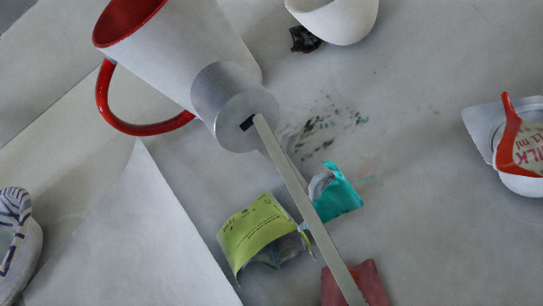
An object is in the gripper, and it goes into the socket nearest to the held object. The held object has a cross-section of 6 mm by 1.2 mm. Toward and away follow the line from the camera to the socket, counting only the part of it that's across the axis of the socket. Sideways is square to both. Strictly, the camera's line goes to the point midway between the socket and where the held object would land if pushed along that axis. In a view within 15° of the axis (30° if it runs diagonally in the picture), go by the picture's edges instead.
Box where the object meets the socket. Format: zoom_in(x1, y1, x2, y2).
zoom_in(210, 60, 310, 160)
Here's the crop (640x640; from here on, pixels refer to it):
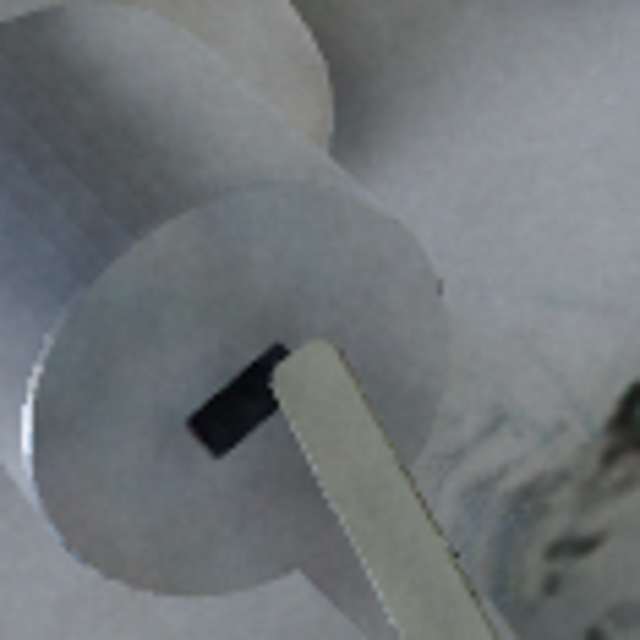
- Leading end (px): [297, 354]
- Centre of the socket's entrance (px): [247, 401]
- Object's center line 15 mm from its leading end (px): [373, 494]
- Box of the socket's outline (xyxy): [181, 339, 312, 462]
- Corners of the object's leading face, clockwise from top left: [263, 371], [325, 328], [332, 336], [270, 379]
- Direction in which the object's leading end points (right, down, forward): [-0.39, -0.74, 0.55]
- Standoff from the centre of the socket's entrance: 0.27 cm
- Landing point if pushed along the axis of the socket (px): [282, 338]
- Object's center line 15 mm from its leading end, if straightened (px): [386, 448]
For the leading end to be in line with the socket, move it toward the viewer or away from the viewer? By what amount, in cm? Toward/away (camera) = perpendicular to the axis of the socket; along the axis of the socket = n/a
0.23 cm away
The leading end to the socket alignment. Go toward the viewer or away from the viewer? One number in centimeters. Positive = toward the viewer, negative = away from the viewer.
-0.23
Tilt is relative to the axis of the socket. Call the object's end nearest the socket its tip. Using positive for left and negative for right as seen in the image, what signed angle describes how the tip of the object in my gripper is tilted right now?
-11°
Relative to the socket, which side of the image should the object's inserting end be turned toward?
Left
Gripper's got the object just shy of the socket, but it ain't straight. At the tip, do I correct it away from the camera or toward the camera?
Away
